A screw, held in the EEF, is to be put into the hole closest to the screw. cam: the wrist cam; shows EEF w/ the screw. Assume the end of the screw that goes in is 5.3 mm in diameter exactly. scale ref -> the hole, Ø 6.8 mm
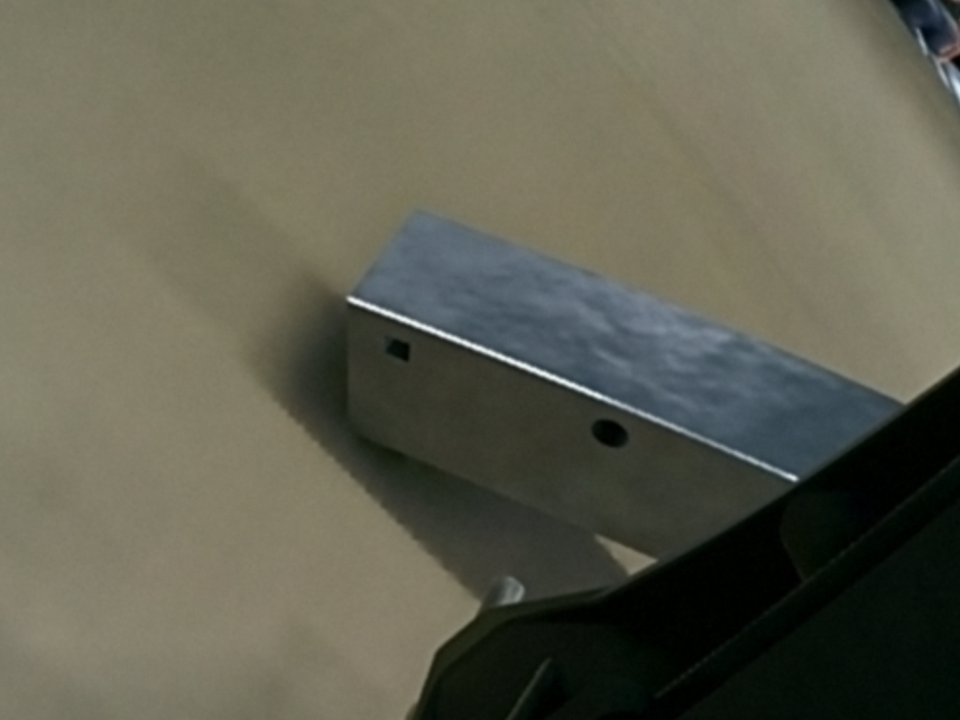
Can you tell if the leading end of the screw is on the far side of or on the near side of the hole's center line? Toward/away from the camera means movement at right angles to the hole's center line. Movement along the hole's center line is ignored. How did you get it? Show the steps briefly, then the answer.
Leading end at (511, 584), hole at (609, 433)
Gap along the axis ≈ 31.8 mm
Pushed straight in, it lands at (581, 437)
Its miss has a component of 15.8 px to the far side
Scale that way ≈ 3.64 px/mm
Offset = 15.8 / 3.64 = 4.3 mm
So: Far side
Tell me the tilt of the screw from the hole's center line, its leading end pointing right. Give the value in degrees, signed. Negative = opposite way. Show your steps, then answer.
Leading end at (511, 584)
10 mm back along its center line: (484, 635)
If it were straight, that would be at (485, 636)
The difference has a component of 1.4 px left
At about 6.64 px/mm, that's 1.4 / 6.64 = 0.2 mm
Its tail end leans asin(0.2 / 10) = 1° that way, so its leading end points right
So: 1
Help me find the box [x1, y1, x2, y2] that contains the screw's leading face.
[495, 573, 526, 594]
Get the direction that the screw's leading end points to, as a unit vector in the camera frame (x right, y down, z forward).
[0.43, -0.75, 0.50]
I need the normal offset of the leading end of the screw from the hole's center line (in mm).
6.0
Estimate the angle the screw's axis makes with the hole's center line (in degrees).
1
